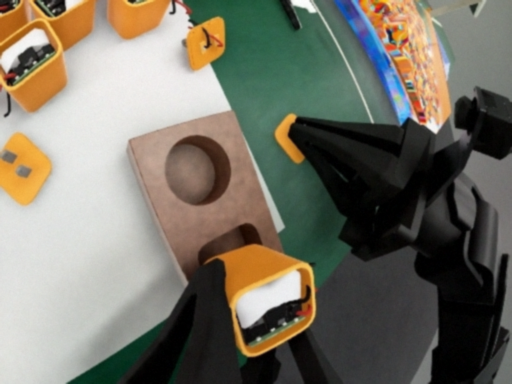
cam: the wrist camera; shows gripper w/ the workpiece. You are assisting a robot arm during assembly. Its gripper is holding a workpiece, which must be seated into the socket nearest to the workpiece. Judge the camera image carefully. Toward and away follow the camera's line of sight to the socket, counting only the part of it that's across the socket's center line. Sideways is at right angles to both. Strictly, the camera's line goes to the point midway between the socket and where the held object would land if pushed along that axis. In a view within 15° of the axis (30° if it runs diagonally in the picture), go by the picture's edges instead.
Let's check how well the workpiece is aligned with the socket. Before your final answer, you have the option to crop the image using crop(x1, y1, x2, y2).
crop(80, 150, 310, 380)
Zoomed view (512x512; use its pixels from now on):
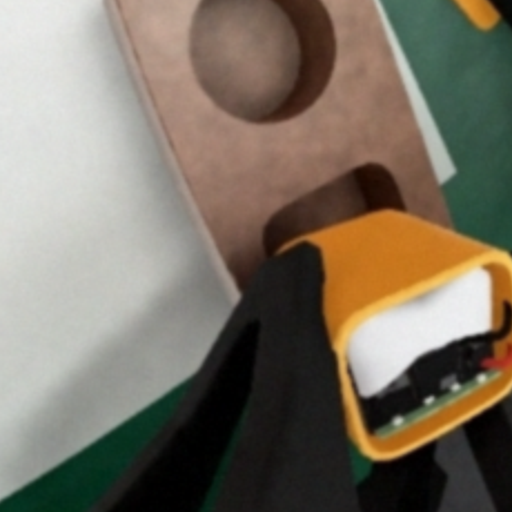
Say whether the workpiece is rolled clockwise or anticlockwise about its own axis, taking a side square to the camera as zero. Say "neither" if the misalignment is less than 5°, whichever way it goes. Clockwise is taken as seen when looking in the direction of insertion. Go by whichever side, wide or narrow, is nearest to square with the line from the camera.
clockwise
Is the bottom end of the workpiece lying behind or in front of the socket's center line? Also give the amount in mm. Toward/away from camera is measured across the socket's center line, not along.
6 mm in front
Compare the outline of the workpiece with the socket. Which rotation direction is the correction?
Counterclockwise
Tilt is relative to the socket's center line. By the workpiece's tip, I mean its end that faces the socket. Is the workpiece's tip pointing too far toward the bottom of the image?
No
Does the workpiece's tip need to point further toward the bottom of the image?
Yes
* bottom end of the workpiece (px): (348, 285)
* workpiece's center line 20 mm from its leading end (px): (397, 326)
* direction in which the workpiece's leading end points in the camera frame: [-0.50, -0.07, 0.87]
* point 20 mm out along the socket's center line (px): (394, 269)
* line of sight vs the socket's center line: 31.6°
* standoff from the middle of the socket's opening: 17 mm
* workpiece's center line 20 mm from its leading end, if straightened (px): (403, 314)
